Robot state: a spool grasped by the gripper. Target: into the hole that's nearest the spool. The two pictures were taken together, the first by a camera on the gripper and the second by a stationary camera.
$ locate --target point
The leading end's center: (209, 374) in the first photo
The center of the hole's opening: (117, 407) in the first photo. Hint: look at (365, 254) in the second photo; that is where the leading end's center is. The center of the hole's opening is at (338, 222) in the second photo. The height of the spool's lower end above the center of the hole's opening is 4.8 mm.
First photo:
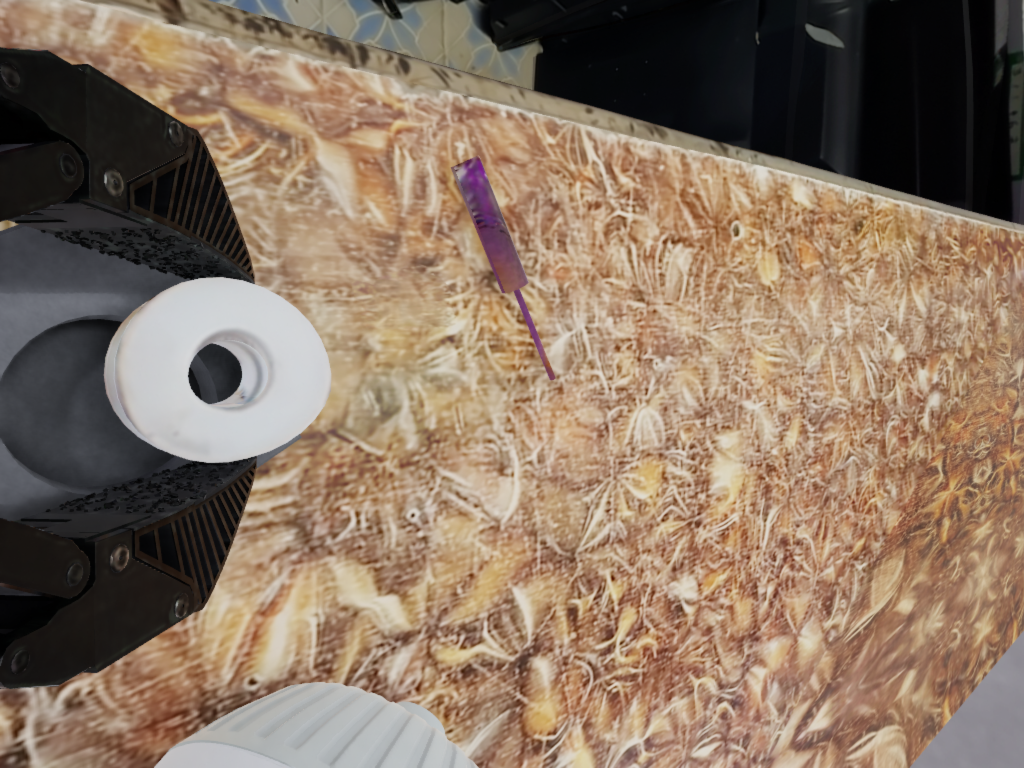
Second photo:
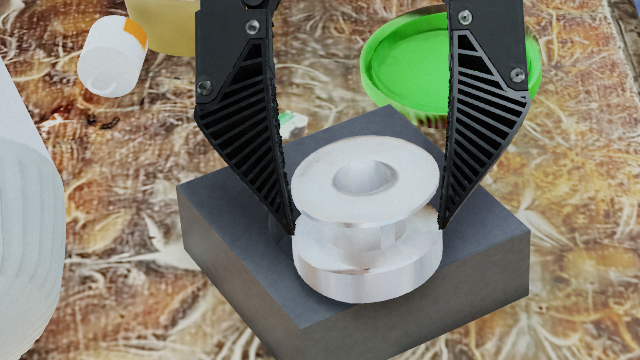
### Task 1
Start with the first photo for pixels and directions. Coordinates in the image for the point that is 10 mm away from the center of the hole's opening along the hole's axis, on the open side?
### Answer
(123, 409)

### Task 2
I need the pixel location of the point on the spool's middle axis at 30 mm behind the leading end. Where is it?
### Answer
(232, 374)

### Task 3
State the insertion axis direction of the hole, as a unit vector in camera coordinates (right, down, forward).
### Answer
[-0.64, -0.01, 0.77]

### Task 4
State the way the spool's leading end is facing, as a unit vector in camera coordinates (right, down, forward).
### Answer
[-0.58, -0.01, 0.81]

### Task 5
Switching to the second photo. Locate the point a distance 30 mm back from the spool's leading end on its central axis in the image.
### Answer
(361, 180)

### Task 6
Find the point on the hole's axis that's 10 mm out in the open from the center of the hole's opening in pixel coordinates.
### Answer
(337, 199)

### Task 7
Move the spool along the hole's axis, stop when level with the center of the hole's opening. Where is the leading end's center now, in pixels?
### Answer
(365, 264)

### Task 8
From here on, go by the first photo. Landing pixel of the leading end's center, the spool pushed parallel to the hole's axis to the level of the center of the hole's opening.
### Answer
(205, 374)

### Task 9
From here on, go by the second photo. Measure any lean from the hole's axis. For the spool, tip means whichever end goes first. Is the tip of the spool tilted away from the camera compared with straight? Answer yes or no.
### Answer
no

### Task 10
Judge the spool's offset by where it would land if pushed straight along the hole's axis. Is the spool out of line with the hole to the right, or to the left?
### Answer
right

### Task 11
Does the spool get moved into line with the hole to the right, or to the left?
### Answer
left

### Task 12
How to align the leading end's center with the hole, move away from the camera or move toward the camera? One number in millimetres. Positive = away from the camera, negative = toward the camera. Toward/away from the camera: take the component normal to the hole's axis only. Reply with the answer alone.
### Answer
24

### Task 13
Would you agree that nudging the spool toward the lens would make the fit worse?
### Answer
Yes
